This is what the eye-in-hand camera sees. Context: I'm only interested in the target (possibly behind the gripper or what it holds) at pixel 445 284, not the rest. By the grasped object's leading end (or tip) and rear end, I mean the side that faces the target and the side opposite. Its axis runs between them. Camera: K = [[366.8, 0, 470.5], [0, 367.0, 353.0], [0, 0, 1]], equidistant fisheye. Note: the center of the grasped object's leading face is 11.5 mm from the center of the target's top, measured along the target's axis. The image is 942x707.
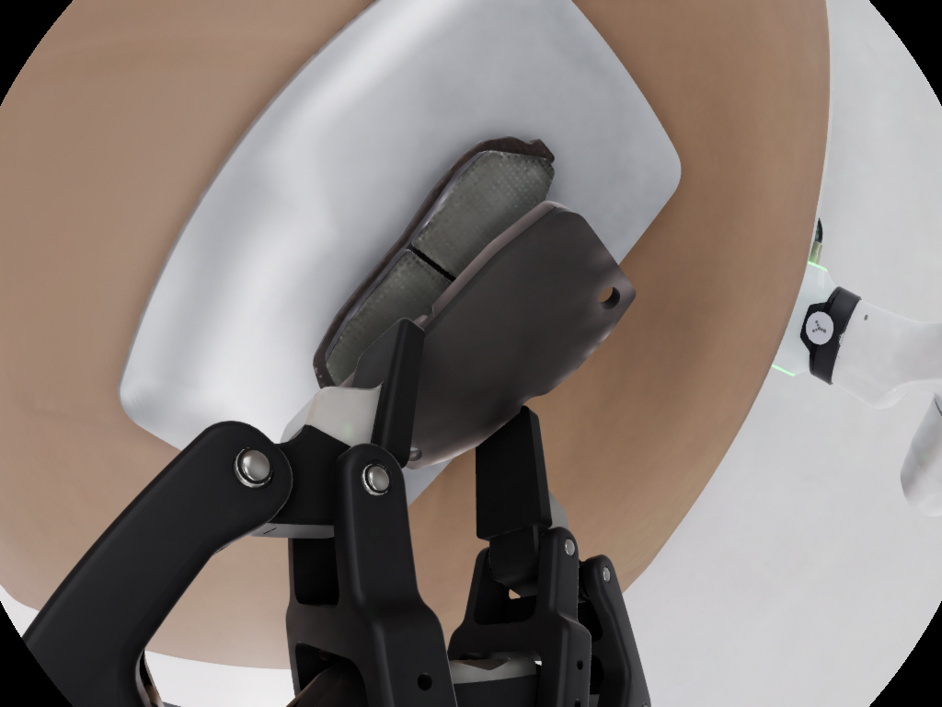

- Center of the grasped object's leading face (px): (458, 328)
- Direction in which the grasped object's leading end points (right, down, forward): [-0.15, -0.55, 0.82]
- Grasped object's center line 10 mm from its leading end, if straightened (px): (470, 341)
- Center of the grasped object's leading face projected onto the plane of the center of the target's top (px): (446, 315)

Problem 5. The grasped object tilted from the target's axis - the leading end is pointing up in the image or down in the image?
Up

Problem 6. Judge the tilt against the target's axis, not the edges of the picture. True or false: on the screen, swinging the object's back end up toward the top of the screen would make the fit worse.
False

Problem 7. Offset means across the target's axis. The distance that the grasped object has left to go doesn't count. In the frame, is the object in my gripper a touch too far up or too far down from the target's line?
down

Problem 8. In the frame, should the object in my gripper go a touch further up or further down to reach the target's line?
up

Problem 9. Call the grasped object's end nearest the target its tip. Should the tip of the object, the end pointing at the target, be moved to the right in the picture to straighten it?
No
